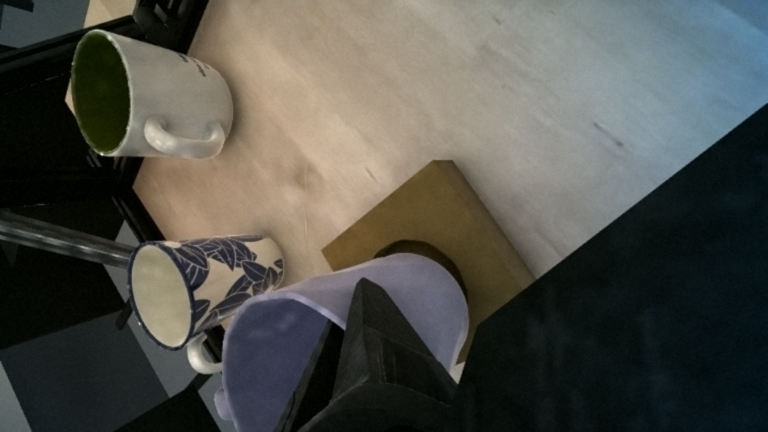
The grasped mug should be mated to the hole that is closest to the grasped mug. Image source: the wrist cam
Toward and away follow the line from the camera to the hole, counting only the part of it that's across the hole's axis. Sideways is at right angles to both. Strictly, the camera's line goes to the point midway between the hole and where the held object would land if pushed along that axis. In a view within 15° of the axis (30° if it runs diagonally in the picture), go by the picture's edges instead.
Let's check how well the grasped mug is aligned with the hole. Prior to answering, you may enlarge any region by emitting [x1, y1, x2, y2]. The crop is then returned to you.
[320, 210, 520, 410]
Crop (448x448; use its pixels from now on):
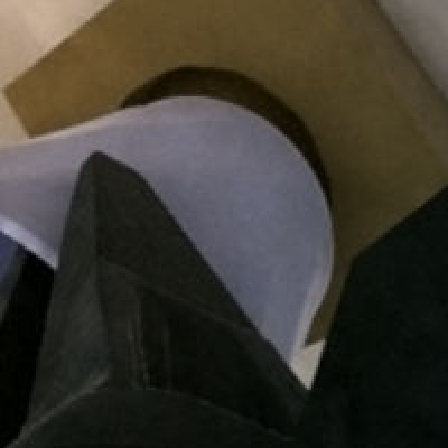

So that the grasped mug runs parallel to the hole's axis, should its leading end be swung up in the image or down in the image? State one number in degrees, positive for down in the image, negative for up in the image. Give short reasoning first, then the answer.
Leading end at [209, 219]
10 mm back along its center line: [193, 232]
If it were straight, that would be at [194, 233]
The difference has a component of 1.0 px up in the image
At about 3.94 px/mm, that's 1.0 / 3.94 = 0.3 mm
Its back end leans asin(0.3 / 10) = 2° that way, so its leading end points down in the image
Final answer: -2

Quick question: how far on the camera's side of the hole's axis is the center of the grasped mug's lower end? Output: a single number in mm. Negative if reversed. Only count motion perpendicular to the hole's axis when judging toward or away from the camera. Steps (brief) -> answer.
Leading end at [209, 219], hole at [208, 186]
Gap along the axis ≈ 16.8 mm
Pushed straight in, it lands at [232, 197]
Its miss has a component of 10.3 px towards the camera
Scale that way ≈ 2.92 px/mm
Offset = 10.3 / 2.92 = 3.5 mm
Final answer: 3.5

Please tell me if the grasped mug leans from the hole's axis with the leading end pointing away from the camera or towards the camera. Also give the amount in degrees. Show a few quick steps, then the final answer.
Leading end at [209, 219]
10 mm back along its center line: [193, 232]
If it were straight, that would be at [194, 233]
The difference has a component of 0.1 px away from the camera
At about 3.18 px/mm, that's 0.1 / 3.18 = 0.0 mm
Its back end leans asin(0.0 / 10) = 0° that way
Final answer: 0°

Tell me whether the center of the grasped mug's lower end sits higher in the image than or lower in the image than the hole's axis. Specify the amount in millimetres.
Lower, 7.0 mm

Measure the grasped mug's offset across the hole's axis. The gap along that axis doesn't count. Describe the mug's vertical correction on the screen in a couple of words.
Move it up

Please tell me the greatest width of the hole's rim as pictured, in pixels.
251 px

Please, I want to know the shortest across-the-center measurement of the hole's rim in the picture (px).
211 px

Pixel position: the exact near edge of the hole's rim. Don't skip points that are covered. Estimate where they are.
[293, 109]

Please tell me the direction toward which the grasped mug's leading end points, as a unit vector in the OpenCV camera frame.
[0.49, -0.12, 0.86]

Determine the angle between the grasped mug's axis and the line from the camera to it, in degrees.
33°

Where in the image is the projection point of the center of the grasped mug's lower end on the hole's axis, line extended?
[184, 206]

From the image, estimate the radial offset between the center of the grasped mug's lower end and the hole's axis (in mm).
7.9 mm
